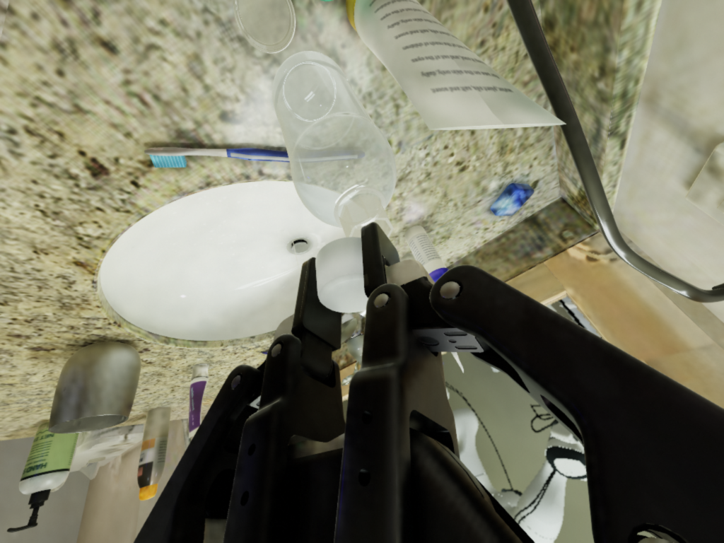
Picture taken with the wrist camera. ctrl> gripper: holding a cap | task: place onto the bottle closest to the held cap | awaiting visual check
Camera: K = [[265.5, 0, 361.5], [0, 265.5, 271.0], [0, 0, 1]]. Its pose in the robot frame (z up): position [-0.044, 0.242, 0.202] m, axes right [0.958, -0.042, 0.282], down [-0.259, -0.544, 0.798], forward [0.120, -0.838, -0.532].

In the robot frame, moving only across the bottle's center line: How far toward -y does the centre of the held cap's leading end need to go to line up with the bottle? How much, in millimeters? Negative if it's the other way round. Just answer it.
4.1

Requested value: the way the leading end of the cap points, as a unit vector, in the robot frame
[0.14, -0.08, -0.99]
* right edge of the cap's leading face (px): (380, 251)
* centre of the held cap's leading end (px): (348, 260)
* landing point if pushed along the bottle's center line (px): (340, 236)
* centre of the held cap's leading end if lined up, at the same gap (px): (380, 257)

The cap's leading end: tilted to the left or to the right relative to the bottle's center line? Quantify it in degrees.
right, 7°

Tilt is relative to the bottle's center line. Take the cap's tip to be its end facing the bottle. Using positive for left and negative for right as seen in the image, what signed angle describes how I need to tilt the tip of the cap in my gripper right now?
7°
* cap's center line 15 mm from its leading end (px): (352, 288)
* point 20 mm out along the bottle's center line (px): (384, 267)

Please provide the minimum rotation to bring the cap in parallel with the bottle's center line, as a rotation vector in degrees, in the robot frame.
[5, 8, 0]

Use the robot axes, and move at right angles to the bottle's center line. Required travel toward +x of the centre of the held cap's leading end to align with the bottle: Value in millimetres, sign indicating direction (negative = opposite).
14.7
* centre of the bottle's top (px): (370, 234)

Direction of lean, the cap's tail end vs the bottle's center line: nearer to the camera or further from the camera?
nearer

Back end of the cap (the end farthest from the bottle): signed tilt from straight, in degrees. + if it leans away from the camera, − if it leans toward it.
-6°

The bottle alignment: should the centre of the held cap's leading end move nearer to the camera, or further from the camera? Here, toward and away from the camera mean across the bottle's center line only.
further

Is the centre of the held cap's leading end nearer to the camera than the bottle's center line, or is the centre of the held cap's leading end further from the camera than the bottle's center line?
nearer
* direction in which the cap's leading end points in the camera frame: [-0.14, -0.78, 0.61]
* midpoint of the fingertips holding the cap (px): (349, 255)
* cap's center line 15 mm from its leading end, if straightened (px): (358, 288)
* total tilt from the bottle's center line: 9°
